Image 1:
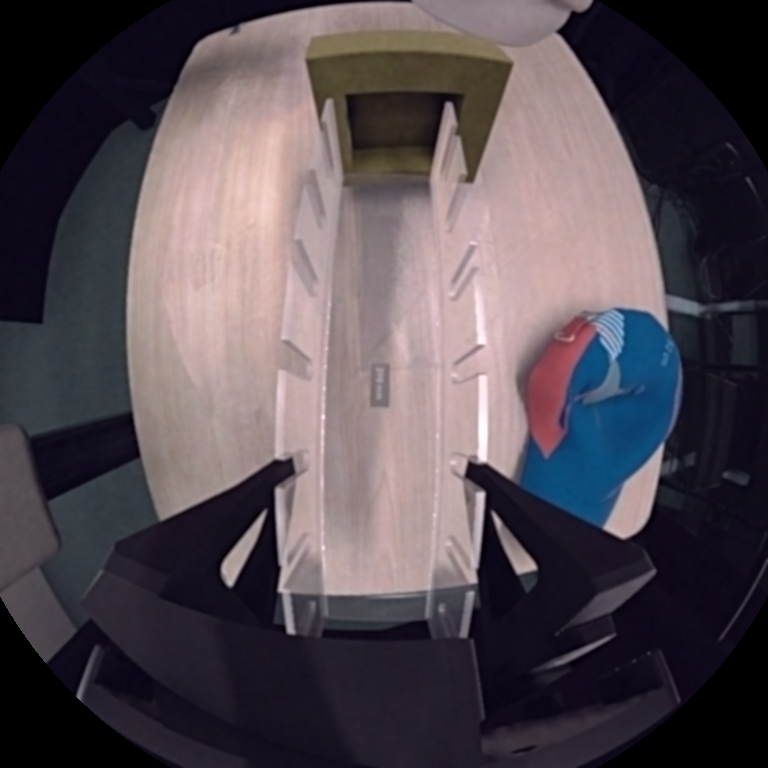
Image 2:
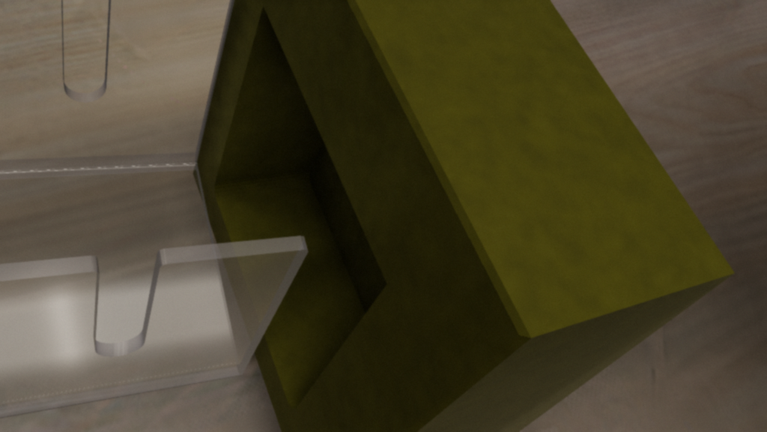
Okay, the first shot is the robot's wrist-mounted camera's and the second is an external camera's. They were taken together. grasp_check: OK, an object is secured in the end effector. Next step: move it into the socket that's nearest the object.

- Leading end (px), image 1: (387, 140)
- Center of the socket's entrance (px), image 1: (402, 134)
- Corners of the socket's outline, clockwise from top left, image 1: (342, 94), (464, 94), (447, 171), (353, 174)
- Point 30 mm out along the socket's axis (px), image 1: (408, 162)
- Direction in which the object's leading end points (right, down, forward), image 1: [0.02, -0.99, 0.11]
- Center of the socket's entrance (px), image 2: (278, 225)
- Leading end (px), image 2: (237, 193)
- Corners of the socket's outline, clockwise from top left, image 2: (263, 5), (386, 284), (291, 413), (213, 190)
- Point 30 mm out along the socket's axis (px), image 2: (148, 249)
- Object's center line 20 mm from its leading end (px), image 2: (149, 198)
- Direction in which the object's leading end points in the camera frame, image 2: [0.90, -0.08, 0.43]
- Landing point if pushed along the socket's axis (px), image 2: (265, 188)
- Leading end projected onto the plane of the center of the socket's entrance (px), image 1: (386, 134)
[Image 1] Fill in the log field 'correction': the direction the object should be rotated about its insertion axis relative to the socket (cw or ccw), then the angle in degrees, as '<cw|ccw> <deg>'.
ccw 2
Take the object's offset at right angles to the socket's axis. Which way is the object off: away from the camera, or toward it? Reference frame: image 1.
toward
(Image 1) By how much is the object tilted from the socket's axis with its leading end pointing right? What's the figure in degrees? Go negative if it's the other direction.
6
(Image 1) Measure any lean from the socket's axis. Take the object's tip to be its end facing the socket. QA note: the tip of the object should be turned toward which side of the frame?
Left
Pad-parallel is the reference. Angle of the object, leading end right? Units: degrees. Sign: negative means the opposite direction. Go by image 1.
0
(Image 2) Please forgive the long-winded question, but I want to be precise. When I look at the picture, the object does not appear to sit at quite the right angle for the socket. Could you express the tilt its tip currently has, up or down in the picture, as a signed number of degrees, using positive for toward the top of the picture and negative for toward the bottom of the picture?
-5°
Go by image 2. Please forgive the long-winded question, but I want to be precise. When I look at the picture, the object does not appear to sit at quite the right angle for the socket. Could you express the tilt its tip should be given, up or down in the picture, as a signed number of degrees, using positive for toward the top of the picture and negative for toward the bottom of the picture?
+5°
